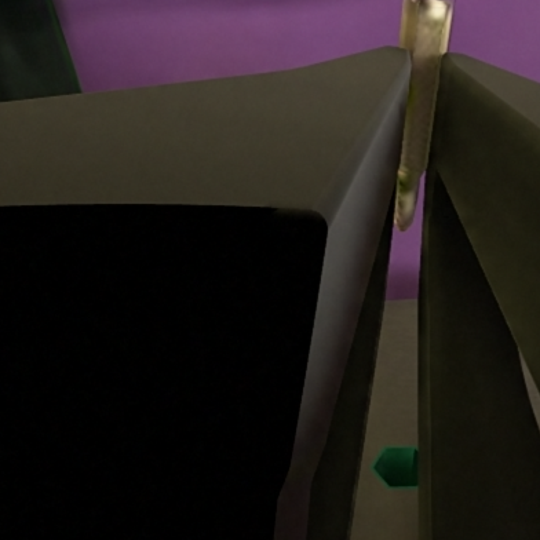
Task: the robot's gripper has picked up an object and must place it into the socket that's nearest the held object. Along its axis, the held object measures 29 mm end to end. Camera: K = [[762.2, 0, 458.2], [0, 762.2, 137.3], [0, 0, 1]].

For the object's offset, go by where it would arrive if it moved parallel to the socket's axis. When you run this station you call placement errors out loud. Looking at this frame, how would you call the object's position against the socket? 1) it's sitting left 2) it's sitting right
1

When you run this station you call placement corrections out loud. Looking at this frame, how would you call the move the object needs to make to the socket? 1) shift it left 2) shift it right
2

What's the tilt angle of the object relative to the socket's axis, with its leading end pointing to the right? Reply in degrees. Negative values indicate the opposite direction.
-2

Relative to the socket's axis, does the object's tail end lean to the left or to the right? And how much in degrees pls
Right, 2°

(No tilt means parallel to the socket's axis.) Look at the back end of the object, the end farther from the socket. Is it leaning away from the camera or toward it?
Toward it

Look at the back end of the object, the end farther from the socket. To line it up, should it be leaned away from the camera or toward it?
Away

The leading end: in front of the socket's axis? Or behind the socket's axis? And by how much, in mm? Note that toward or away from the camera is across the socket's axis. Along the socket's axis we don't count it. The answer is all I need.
In front, 2.9 mm

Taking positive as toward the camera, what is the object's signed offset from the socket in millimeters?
+2.9 mm
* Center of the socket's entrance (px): (402, 466)
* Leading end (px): (402, 228)
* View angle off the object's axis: 51°
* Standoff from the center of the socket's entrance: 37.2 mm
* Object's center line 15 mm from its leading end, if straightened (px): (412, 106)
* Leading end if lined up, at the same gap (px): (426, 219)
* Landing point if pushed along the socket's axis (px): (380, 481)
